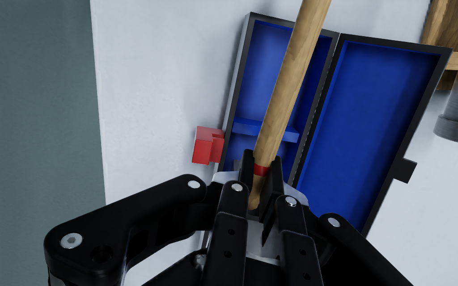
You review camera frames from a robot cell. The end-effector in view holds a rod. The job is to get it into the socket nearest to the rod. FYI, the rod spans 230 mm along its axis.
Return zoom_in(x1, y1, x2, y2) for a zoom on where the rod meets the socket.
zoom_in(200, 140, 300, 240)
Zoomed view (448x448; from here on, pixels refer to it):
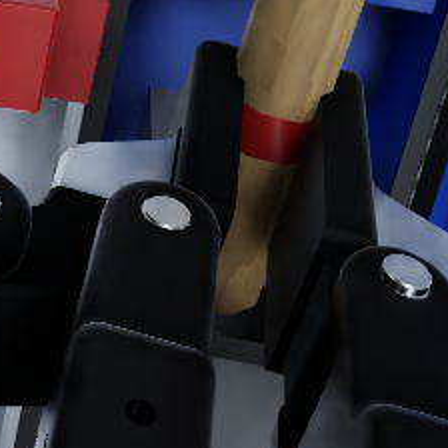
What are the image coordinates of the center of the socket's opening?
[243, 308]
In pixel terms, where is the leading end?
[209, 289]
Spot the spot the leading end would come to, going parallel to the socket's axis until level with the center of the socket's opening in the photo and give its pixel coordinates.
[207, 297]
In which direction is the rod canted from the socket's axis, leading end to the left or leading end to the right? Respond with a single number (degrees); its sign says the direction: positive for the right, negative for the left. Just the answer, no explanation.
-3
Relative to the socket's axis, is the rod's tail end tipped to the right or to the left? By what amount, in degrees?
right, 3°
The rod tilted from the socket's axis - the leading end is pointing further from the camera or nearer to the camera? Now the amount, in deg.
nearer, 1°
